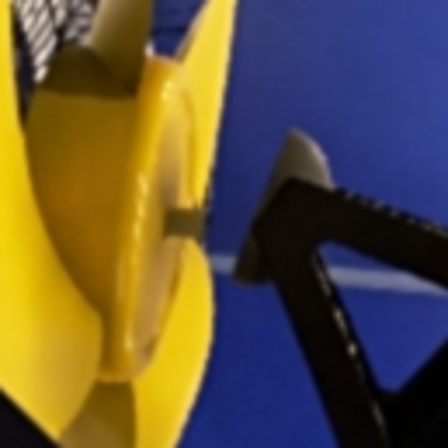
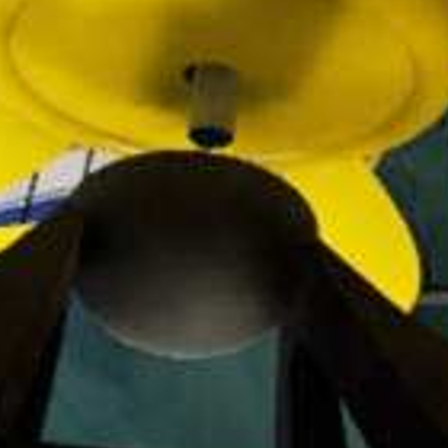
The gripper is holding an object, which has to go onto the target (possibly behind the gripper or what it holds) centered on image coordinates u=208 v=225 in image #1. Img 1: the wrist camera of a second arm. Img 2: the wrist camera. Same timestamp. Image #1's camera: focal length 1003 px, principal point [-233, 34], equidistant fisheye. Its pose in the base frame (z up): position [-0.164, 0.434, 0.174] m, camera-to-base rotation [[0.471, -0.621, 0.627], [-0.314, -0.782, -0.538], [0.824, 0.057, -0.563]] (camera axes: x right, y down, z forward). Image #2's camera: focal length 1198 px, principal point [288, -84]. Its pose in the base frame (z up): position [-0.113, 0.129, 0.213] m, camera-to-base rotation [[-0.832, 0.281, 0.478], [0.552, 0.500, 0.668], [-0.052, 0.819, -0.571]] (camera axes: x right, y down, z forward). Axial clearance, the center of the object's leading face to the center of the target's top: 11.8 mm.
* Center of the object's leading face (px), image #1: [261, 205]
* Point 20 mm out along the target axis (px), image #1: [292, 235]
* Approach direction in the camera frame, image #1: [-0.82, -0.06, 0.56]
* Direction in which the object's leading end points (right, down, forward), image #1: [-0.78, -0.32, 0.53]
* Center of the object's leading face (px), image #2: [190, 233]
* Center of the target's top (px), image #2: [210, 141]
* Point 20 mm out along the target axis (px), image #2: [197, 277]
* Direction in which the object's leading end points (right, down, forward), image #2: [0.03, -0.64, 0.77]
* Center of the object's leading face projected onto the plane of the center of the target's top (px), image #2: [198, 156]
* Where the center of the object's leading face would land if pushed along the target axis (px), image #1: [212, 200]

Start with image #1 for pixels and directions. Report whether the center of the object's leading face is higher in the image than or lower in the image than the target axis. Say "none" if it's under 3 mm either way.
Higher

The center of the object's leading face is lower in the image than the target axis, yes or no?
No

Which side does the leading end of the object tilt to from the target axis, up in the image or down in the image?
Up

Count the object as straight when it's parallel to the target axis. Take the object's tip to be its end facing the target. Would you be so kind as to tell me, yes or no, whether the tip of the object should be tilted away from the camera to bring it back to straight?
Yes

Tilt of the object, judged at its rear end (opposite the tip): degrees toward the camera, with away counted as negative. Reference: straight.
-3°
